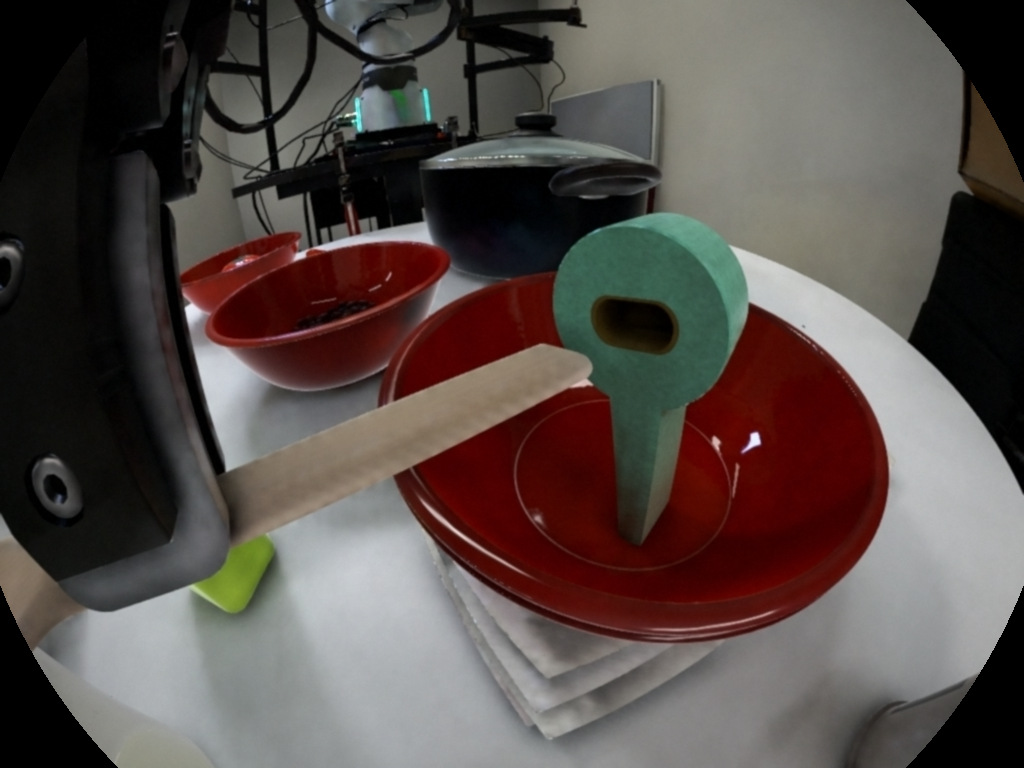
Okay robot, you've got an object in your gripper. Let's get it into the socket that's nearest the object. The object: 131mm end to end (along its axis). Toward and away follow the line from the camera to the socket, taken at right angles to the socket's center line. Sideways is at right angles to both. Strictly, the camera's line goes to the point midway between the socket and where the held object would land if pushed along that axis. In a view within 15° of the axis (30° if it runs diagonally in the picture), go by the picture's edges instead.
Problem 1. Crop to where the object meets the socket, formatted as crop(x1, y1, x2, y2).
crop(310, 140, 760, 590)
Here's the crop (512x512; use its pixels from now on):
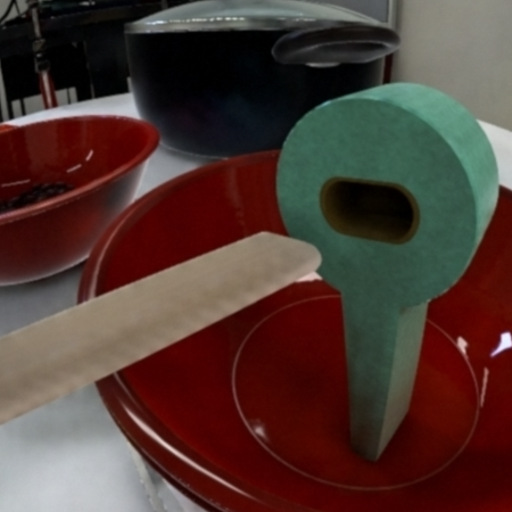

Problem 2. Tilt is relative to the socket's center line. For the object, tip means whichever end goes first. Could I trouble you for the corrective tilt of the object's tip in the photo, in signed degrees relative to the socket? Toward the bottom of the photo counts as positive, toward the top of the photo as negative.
-10°

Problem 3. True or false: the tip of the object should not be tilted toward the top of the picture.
False

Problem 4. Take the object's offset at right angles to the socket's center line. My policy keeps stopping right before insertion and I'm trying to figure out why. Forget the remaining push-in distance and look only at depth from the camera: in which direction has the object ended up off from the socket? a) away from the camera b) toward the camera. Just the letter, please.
a

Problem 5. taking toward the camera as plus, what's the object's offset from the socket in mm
-1 mm

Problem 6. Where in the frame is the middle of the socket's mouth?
(367, 210)

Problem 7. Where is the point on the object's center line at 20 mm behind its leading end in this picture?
(186, 294)

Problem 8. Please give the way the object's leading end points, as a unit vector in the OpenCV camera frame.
[0.74, -0.32, 0.59]

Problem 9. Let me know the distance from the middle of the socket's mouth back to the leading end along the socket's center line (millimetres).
22

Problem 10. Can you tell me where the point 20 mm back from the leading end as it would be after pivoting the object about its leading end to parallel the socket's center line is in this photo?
(200, 317)

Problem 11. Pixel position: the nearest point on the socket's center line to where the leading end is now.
(306, 260)

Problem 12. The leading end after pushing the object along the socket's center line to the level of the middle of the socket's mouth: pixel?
(353, 202)
